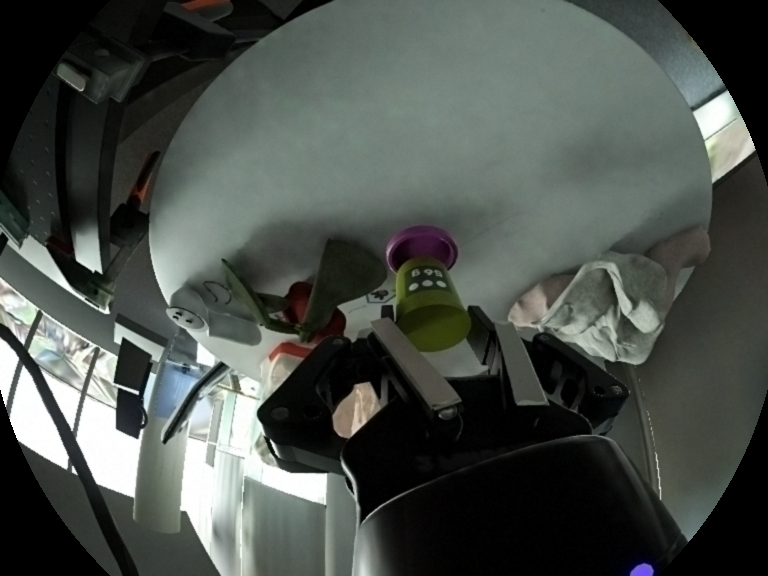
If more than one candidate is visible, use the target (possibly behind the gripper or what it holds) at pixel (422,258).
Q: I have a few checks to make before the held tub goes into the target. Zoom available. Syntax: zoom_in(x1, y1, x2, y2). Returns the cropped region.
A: zoom_in(340, 200, 490, 350)
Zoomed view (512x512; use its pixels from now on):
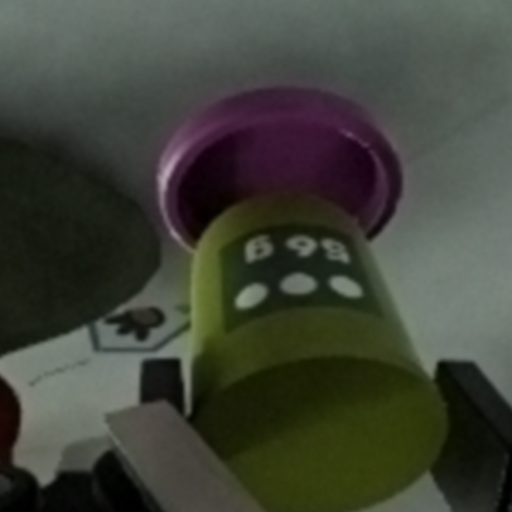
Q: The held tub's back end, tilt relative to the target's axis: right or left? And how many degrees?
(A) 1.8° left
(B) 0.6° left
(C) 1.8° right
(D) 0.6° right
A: C
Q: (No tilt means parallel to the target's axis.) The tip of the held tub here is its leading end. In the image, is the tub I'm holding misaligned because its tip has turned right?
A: No
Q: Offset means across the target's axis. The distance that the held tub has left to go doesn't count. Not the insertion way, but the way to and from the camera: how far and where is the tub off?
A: 13 mm too far from the camera
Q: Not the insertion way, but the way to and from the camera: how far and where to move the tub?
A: 13 mm closer to the camera
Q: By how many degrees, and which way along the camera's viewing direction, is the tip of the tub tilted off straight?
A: 9.1° away from the camera
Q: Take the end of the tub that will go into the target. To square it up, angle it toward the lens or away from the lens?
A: Toward the lens
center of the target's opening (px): (282, 200)
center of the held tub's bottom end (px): (280, 259)
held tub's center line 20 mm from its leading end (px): (290, 327)
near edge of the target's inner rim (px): (274, 123)
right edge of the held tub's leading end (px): (367, 248)
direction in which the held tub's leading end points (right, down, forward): [0.00, -0.69, 0.72]
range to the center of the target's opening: 19.0 cm
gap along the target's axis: 5 mm
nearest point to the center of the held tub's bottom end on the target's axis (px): (284, 218)
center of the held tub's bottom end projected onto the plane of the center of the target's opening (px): (278, 241)
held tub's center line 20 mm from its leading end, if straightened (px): (288, 337)
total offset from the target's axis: 13 mm
